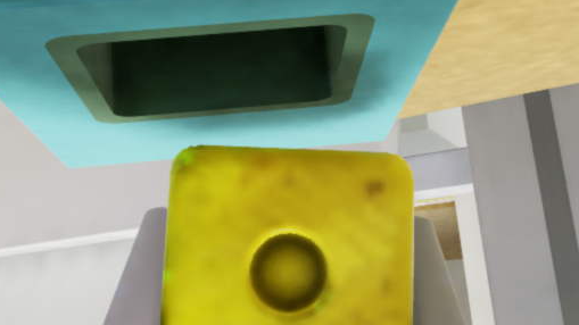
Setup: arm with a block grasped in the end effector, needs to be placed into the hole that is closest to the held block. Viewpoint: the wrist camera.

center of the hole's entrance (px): (218, 76)
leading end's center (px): (292, 160)
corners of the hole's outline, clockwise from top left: (71, 45), (349, 23), (330, 100), (116, 118)
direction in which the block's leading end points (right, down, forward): [0.04, -0.98, 0.21]
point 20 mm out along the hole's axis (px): (228, 199)
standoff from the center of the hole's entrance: 12.6 mm
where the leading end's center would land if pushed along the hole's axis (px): (285, 89)
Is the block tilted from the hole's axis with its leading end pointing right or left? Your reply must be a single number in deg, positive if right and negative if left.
8
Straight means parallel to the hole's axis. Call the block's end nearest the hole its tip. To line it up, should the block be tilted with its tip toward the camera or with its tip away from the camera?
Tilt it 6° with its tip away from the camera.
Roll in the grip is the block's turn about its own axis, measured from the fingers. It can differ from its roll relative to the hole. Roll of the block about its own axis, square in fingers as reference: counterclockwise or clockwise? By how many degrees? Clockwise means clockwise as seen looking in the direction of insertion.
1° counterclockwise
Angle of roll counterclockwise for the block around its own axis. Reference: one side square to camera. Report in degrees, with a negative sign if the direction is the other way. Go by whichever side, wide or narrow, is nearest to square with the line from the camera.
0
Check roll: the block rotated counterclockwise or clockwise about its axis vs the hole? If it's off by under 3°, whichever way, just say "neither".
neither
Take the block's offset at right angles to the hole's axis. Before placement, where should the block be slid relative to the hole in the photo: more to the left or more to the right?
It should be slid more to the left.
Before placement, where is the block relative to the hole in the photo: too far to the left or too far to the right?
It's too far to the right.
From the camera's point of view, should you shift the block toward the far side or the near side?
The near side
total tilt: 9°
